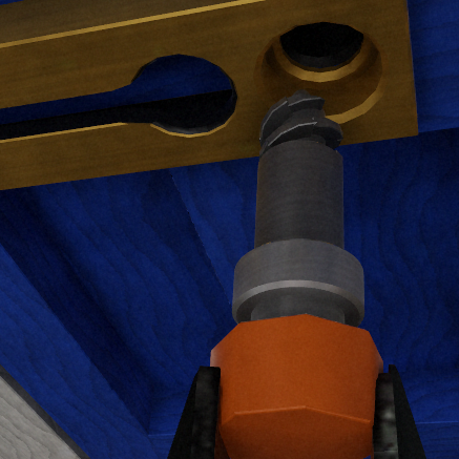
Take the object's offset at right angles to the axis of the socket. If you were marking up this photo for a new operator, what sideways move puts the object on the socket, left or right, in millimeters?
Right, 3 mm
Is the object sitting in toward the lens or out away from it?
out
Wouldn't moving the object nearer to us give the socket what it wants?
Yes
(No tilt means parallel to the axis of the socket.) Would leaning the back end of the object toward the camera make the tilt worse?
No
